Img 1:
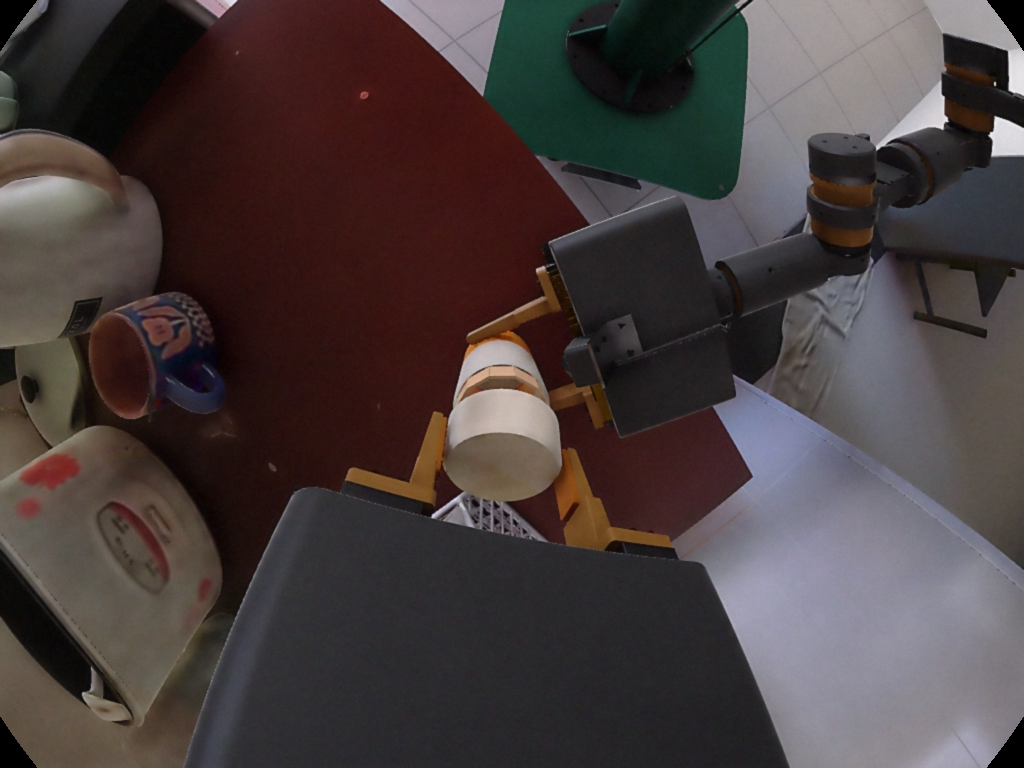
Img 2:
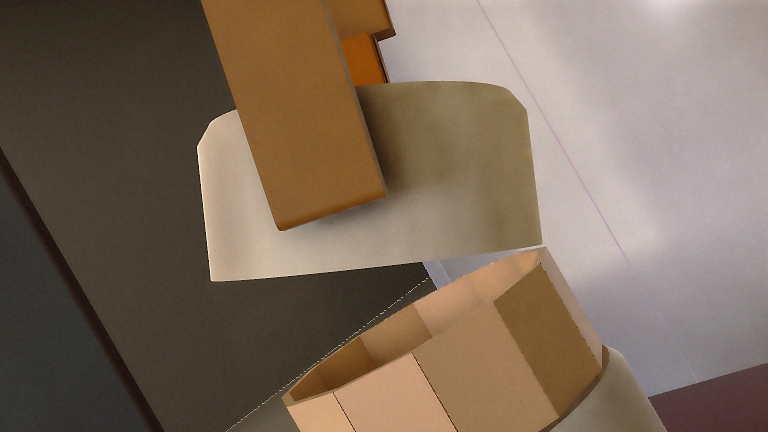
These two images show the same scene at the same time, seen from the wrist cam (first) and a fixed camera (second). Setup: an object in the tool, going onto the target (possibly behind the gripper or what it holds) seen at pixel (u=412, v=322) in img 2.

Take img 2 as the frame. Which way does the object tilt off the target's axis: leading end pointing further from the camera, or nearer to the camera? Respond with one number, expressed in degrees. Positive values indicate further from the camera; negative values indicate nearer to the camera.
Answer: -0.9
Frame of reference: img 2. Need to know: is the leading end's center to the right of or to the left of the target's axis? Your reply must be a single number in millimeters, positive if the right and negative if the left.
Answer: 0.0
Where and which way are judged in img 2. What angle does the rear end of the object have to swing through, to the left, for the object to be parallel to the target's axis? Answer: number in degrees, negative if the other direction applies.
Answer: 23.8
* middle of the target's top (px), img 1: [502, 421]
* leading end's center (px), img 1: [503, 430]
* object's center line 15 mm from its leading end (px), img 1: [502, 455]
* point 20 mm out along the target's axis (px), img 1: [503, 438]
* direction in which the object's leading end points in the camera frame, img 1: [0.02, -0.65, 0.76]
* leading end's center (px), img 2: [377, 261]
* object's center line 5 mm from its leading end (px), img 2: [373, 230]
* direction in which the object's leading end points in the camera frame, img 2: [0.11, 0.99, -0.03]
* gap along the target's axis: 11.0 mm
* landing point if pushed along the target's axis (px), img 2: [412, 322]
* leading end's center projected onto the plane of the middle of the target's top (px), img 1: [502, 421]
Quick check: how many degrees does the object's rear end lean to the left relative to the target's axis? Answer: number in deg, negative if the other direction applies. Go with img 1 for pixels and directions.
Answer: 4.9
